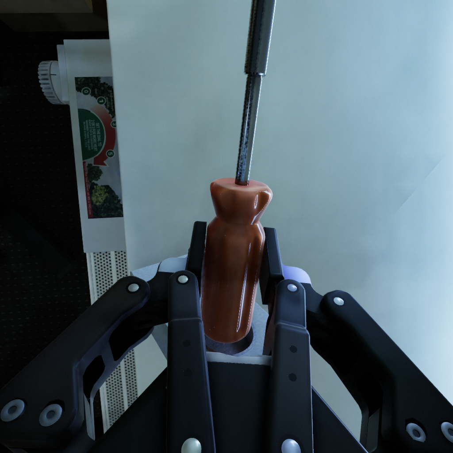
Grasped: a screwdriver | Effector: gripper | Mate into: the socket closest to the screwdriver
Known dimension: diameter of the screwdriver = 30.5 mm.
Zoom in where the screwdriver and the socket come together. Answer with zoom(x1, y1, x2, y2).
zoom(80, 140, 350, 410)
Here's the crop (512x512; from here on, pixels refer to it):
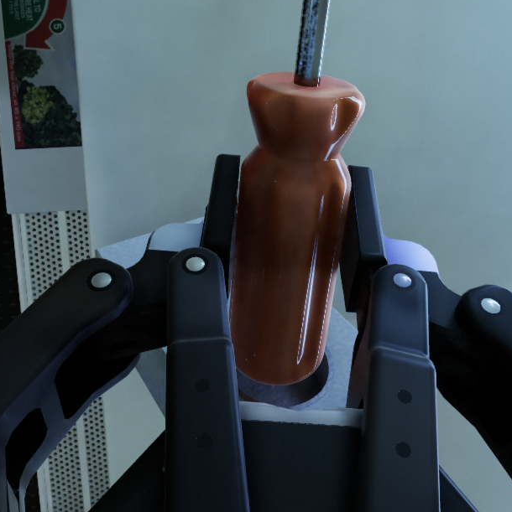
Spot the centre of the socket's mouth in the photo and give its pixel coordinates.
(278, 361)
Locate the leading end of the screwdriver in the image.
(273, 355)
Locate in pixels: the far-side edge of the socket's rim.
(284, 324)
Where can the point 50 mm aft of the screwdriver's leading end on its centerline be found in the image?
(290, 213)
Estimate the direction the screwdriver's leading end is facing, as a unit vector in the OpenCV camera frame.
[-0.10, 0.92, 0.38]
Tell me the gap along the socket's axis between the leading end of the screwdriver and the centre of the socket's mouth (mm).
2.7 mm
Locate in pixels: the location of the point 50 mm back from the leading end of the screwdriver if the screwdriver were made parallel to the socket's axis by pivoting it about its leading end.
(293, 225)
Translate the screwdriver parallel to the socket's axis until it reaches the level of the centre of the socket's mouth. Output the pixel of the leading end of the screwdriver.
(272, 361)
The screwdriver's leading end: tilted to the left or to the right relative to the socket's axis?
right
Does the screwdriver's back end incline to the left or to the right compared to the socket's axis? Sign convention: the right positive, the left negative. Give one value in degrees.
-2
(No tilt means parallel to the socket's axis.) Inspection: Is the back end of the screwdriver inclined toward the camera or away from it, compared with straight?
The back end is inclined 6° away from the camera.
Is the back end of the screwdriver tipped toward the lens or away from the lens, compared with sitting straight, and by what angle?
Away from the lens, 6°
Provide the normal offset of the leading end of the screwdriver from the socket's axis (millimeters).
1.8 mm
